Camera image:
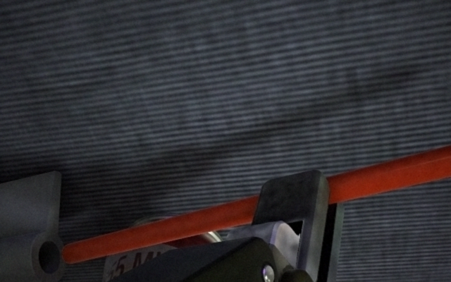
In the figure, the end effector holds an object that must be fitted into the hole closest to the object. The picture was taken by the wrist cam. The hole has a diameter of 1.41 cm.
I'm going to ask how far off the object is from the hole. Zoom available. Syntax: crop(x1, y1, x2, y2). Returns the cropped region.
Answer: crop(30, 182, 130, 282)
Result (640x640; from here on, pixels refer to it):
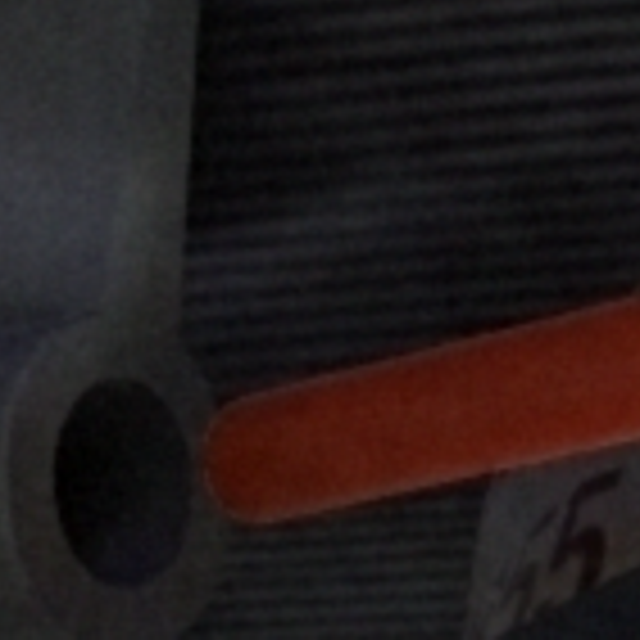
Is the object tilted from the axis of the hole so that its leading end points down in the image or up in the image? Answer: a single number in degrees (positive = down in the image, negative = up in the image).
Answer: 2
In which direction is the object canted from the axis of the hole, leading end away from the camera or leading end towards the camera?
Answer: Away
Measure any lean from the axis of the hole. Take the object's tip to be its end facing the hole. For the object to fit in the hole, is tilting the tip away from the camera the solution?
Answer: No
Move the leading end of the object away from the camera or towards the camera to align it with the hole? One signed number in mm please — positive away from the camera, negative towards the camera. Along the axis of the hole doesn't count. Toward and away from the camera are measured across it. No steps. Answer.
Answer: -2.2
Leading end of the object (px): (252, 460)
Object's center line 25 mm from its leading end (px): (522, 395)
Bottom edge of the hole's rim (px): (137, 589)
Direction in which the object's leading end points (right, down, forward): [-0.83, 0.28, 0.48]
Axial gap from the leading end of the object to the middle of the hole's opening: 8.5 mm
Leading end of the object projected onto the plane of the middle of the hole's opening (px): (146, 479)
